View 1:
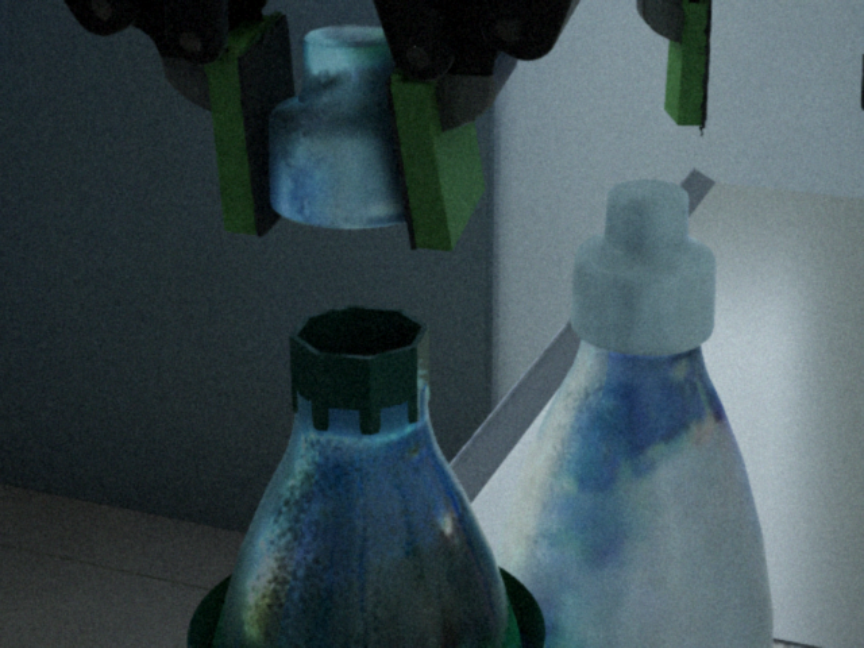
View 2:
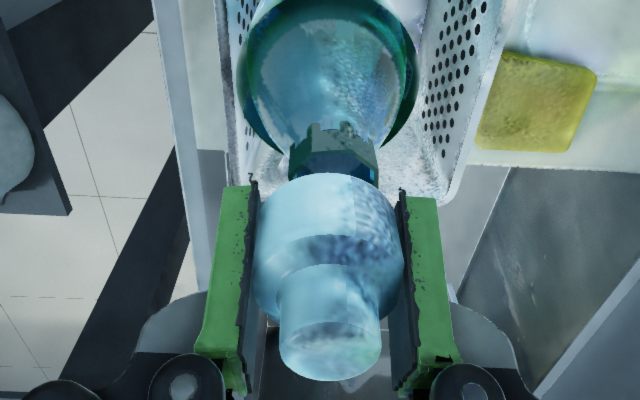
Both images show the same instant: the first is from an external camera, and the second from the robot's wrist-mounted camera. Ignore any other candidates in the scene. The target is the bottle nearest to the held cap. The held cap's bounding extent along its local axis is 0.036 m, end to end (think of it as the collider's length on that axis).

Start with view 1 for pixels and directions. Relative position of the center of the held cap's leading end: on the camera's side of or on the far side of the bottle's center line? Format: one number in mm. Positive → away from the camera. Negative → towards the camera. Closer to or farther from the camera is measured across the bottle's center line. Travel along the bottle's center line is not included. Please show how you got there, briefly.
View 1: leading end at (354, 204), bottle at (359, 331)
View 2: leading end at (326, 227), bottle at (334, 188)
Let g be the gap along the axis, d the offset away from view 1's camera, and s the offset to the right in view 1
s ≈ -0.6 mm
In view 1 it looks 26.2 mm out along the axis: 0.92 g + 0.39 d = 26.2
In view 2 it looks 9.7 mm out along the axis: 0.6 g - 0.77 d - 0.22 s = 9.7
Solving: g = 25.4 mm, d = 7.3 mm
Answer: 7.3
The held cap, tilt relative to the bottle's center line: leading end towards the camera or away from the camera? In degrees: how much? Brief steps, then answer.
If it were straight, the held cap would be seen about 71° from end-on
It's seen about 72° from end-on
Its tail end leans 72 - 71 = 1° away from the camera, so its leading end points towards the camera
Answer: 1° towards
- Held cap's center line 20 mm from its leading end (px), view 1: (352, 110)
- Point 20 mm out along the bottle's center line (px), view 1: (357, 241)
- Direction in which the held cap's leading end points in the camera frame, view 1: [0.00, 0.93, 0.37]
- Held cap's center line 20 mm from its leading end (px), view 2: (328, 289)
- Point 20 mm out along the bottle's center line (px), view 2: (337, 232)
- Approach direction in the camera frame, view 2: [-0.01, -0.63, 0.78]
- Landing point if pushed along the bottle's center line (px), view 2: (324, 169)
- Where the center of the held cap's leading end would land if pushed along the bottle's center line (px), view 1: (356, 317)
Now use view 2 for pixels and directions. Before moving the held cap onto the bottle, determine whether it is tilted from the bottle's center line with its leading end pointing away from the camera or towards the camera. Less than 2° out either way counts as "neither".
neither
